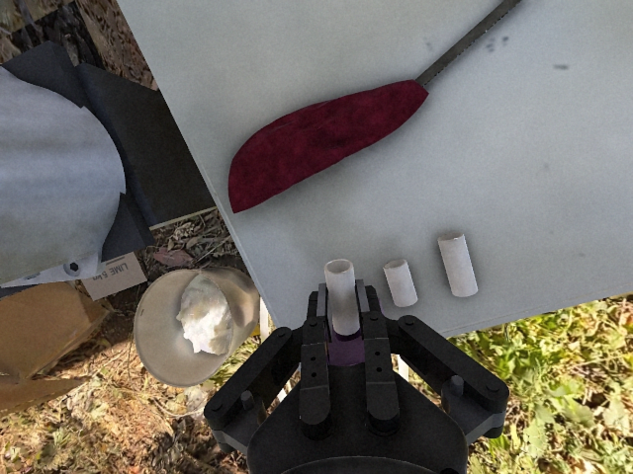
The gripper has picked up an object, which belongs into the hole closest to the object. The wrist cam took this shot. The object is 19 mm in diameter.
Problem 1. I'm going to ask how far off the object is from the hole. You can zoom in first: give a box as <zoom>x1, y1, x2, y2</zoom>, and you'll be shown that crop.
<zoom>280, 230, 410, 360</zoom>
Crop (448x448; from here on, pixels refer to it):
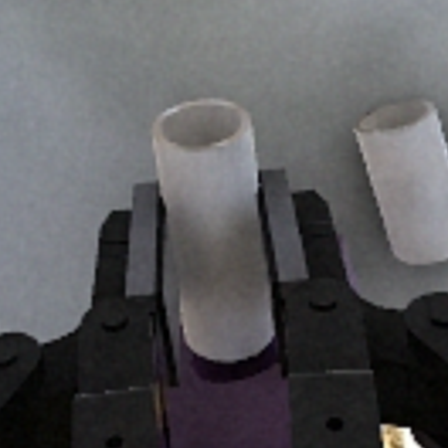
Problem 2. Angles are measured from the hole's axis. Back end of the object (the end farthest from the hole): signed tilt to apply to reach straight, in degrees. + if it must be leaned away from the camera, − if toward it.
13°
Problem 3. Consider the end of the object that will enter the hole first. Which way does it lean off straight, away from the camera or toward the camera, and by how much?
Away from the camera, 13°
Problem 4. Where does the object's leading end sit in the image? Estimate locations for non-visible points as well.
(229, 328)
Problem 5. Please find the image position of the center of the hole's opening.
(240, 350)
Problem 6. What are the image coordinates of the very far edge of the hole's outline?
(231, 326)
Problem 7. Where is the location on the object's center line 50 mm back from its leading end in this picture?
(200, 124)
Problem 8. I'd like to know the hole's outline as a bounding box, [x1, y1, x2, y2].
[190, 321, 290, 382]
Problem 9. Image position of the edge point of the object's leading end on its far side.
(221, 299)
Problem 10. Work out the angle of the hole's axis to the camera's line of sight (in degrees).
61 degrees
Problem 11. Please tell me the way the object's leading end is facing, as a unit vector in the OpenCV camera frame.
[0.15, 0.90, 0.41]
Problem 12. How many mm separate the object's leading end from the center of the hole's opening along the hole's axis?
6 mm
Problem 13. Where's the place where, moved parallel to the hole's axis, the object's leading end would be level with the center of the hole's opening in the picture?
(238, 355)
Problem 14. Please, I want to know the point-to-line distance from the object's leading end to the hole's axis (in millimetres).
2 mm
